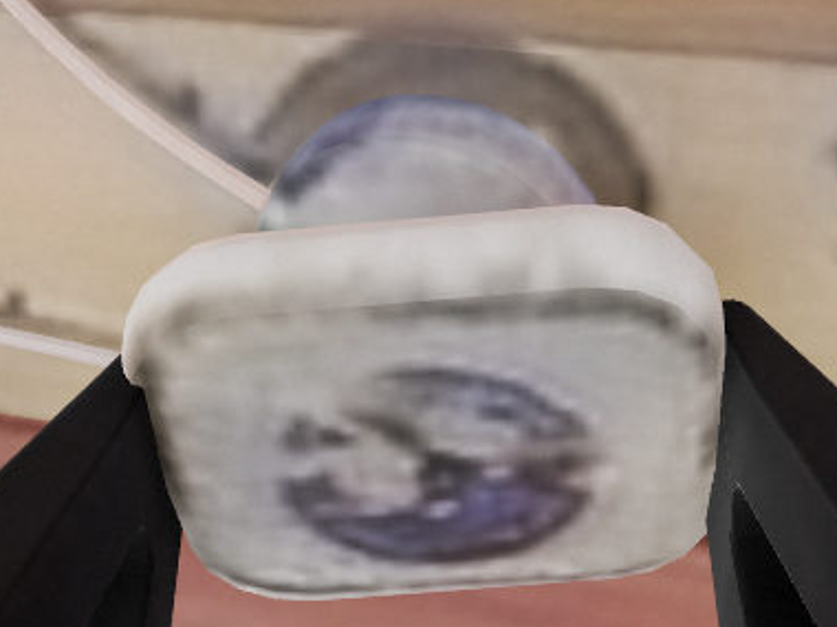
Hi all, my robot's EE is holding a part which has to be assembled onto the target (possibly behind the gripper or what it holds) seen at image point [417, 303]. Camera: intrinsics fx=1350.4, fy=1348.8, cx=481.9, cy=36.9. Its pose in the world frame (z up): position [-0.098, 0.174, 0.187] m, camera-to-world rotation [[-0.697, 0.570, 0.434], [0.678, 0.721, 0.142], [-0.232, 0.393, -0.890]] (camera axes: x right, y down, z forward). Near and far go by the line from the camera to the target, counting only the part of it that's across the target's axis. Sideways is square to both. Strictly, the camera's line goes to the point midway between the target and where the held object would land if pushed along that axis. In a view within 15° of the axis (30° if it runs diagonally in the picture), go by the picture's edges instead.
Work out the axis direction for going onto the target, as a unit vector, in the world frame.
[0.00, 0.00, -1.00]
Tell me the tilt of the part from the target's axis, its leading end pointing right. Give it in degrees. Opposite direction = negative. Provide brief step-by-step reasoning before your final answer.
Leading end at (437, 362)
10 mm back along its center line: (436, 463)
If it were straight, that would be at (403, 440)
The difference has a component of 39.7 px right
At about 12.94 px/mm, that's 39.7 / 12.94 = 3.1 mm
Its back end leans asin(3.1 / 10) = 18° that way, so its leading end points left
=> -18
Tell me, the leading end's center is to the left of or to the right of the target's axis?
right
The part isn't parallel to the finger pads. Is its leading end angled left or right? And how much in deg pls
0 degrees
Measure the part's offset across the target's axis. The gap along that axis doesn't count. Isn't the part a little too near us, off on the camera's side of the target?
Yes
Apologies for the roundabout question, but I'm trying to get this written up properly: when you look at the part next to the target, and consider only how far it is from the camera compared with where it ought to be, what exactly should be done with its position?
Move it farther from the camera
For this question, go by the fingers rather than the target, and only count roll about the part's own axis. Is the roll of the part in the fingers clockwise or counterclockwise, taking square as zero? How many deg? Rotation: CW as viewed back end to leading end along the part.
6 degrees counterclockwise
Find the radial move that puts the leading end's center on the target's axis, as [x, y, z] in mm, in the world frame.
[6.6, -1.1, 0.0]
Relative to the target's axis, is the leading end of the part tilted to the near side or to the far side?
near side
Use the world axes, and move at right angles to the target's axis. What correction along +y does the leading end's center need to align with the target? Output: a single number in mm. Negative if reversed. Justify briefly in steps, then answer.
Move right ≈ -3.8 mm, along [-0.42, 0.91, 0.00]
Move to the far side ≈ 5.6 mm, along [0.91, 0.42, 0.00]
y: -3.8 × 0.91 + 5.6 × 0.42 = -1.1 mm
=> -1.1
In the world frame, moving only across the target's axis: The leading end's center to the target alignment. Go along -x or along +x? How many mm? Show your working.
Move right ≈ -3.8 mm, along [-0.42, 0.91, 0.00]
Move to the far side ≈ 5.6 mm, along [0.91, 0.42, 0.00]
x: -3.8 × -0.42 + 5.6 × 0.91 = 6.7 mm
=> 6.7 mm +x
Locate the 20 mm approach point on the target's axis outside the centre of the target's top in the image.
(349, 444)
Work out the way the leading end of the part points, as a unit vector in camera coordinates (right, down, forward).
[-0.02, -0.60, 0.80]
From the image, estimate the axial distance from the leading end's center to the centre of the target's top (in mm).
12.9
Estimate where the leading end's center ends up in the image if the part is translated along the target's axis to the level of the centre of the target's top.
(474, 277)
